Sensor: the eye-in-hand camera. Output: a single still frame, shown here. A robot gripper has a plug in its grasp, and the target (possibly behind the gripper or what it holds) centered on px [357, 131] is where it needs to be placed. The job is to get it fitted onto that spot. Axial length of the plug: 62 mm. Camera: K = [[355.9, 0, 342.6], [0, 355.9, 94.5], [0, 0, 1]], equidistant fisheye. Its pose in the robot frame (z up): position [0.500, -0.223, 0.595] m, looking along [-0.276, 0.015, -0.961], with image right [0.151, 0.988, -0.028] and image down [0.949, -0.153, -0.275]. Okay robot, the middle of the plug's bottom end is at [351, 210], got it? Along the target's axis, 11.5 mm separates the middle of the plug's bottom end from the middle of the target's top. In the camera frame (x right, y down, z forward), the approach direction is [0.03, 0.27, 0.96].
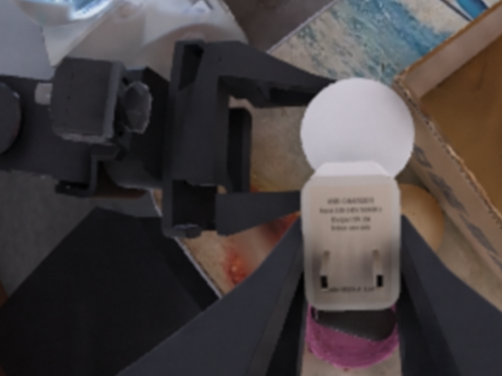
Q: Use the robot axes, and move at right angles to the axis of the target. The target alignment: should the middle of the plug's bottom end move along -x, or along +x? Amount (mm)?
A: -x, 33.2 mm
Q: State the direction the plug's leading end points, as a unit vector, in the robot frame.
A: [-0.16, 0.02, -0.99]
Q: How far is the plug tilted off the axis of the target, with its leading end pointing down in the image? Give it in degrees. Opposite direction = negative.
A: -9
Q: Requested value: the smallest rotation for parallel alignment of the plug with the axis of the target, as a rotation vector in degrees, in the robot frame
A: [-1, -9, 0]
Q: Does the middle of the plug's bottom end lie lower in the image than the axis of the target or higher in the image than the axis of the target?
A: Lower
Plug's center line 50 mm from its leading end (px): [351, 250]
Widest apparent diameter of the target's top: 113 px
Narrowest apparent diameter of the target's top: 110 px
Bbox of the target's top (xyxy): [301, 77, 413, 188]
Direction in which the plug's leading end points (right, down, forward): [0.02, 0.11, 0.99]
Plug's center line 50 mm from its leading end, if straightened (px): [350, 219]
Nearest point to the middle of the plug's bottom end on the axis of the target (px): [358, 126]
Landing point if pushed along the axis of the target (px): [351, 209]
